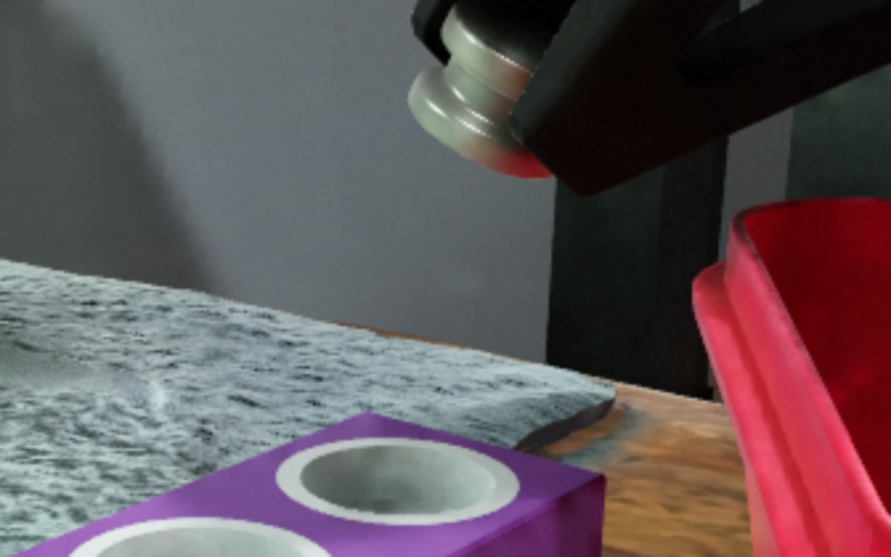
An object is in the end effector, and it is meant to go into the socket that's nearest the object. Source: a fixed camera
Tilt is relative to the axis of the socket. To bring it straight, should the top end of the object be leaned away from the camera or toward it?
Lean it 11 degrees away from the camera.

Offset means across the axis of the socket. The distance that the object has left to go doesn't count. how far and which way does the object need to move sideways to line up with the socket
7.2 mm left

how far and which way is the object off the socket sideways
7.2 mm right

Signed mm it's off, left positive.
-7.2 mm

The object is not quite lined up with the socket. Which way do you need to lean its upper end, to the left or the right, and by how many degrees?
To the left, 23°

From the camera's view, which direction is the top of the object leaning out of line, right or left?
Right
